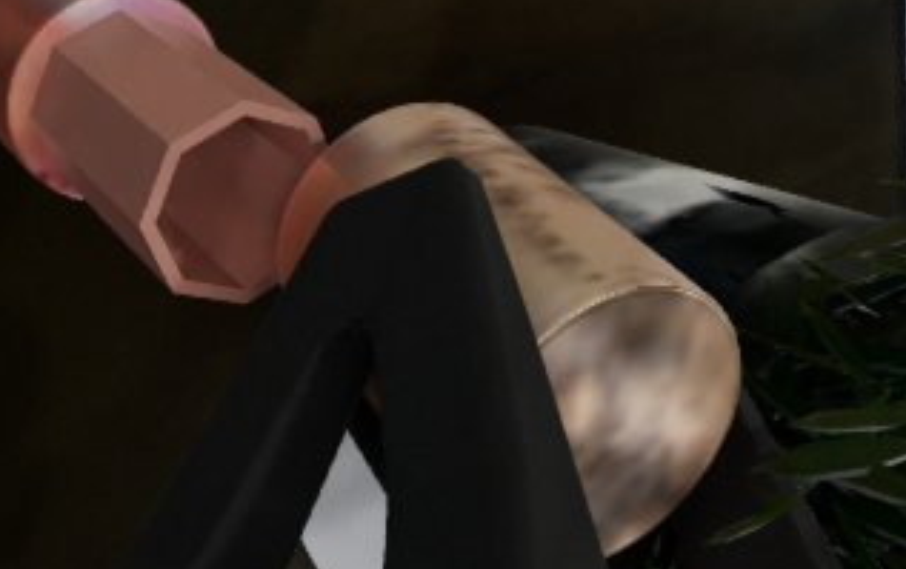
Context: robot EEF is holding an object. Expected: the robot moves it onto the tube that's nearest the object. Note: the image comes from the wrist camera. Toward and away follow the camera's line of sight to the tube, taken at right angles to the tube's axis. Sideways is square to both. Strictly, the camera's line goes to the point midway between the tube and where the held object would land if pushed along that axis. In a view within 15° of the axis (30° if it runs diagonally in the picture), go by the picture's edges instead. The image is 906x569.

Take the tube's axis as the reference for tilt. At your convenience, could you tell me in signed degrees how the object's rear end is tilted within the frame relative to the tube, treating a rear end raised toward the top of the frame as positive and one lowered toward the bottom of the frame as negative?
-5°
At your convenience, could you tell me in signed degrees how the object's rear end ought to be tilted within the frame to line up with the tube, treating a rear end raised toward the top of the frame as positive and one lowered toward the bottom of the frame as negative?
+5°
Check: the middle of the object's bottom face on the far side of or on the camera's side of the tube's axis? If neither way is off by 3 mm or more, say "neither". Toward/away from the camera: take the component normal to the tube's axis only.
Far side
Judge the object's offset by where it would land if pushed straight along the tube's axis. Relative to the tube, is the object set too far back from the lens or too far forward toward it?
Too far back from the lens, 10.9 mm.
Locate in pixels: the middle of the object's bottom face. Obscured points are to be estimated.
[400, 224]
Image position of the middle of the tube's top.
[245, 203]
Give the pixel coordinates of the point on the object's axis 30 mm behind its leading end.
[572, 393]
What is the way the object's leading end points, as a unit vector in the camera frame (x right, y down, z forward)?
[-0.50, -0.36, 0.79]
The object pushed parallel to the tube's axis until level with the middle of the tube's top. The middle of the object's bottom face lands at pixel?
[366, 199]
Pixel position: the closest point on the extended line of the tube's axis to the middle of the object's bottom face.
[277, 230]
